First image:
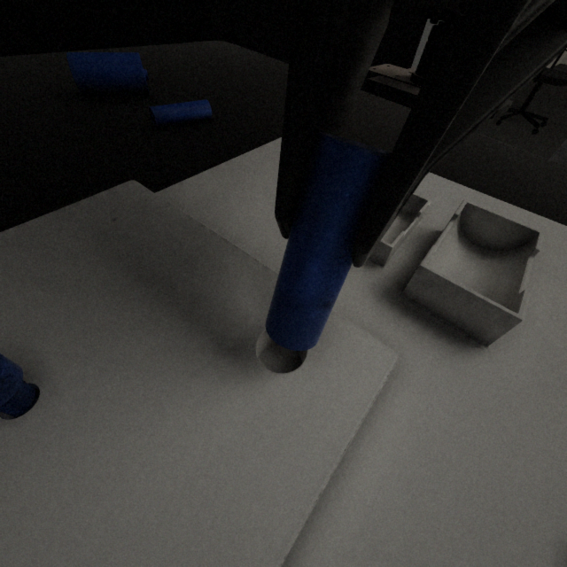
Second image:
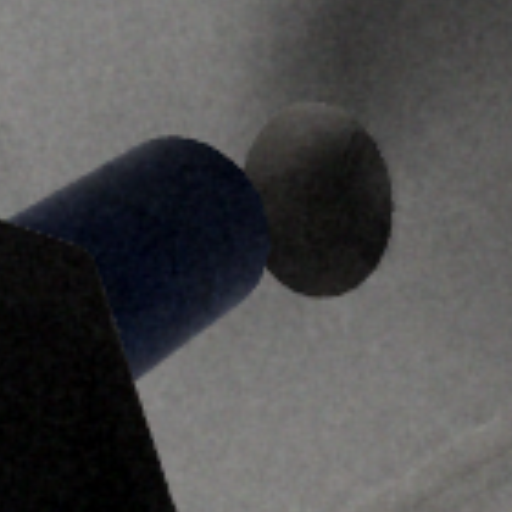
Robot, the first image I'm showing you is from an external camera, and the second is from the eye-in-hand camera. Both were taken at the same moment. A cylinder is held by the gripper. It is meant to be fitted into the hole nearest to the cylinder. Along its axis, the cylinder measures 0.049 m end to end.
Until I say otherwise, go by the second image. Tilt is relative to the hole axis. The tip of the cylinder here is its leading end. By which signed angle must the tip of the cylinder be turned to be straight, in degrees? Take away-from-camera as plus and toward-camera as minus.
-11°

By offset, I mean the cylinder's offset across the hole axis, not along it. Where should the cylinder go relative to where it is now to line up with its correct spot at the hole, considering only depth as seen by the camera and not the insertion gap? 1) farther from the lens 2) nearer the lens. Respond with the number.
2

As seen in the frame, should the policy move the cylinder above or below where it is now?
Above

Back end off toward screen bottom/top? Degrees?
Toward screen bottom, 15°

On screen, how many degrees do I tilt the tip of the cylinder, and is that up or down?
15°, down
